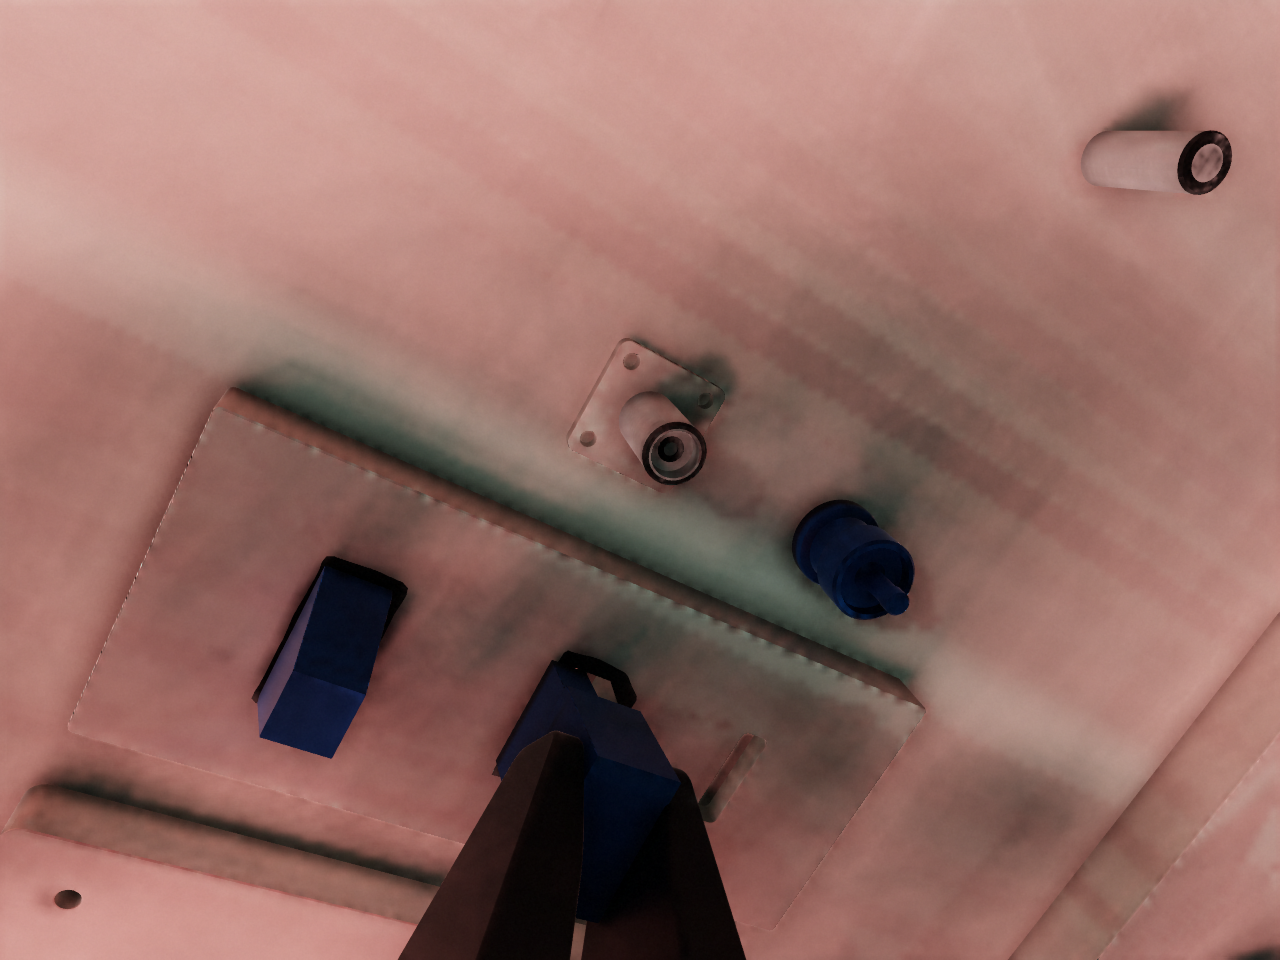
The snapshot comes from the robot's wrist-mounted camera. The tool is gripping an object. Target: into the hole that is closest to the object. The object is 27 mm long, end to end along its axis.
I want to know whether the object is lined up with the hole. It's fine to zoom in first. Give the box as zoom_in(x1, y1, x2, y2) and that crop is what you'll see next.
zoom_in(340, 540, 710, 910)
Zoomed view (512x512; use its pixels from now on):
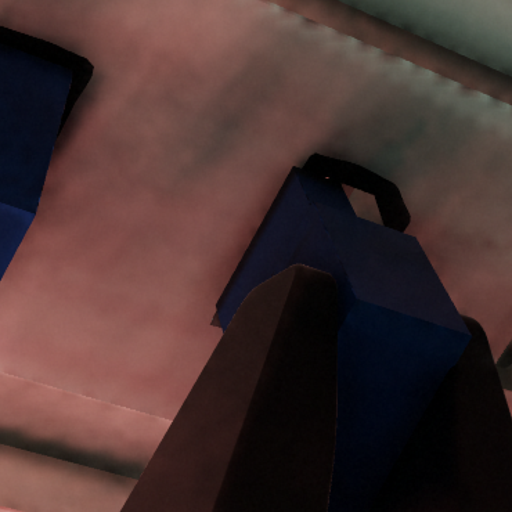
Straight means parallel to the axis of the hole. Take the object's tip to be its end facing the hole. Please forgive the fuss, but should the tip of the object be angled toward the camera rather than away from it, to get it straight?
Yes
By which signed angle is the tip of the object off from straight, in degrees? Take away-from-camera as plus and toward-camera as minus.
+2°
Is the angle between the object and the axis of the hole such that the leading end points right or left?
Left
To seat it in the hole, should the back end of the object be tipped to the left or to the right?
left
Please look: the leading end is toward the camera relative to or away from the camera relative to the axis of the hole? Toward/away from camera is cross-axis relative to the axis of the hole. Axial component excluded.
Toward
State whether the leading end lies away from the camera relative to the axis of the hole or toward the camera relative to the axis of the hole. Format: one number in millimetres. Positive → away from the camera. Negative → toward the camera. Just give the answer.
-3.0
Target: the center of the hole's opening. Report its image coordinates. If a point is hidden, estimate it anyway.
(320, 259)
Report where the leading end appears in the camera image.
(290, 248)
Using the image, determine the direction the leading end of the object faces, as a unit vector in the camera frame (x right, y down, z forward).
[-0.30, -0.30, 0.90]
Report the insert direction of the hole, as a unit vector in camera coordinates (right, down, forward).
[-0.22, -0.35, 0.91]
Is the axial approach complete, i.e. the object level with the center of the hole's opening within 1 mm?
Yes
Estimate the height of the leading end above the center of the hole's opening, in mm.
1.0
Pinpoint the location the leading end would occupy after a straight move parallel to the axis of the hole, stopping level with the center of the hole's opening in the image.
(289, 243)
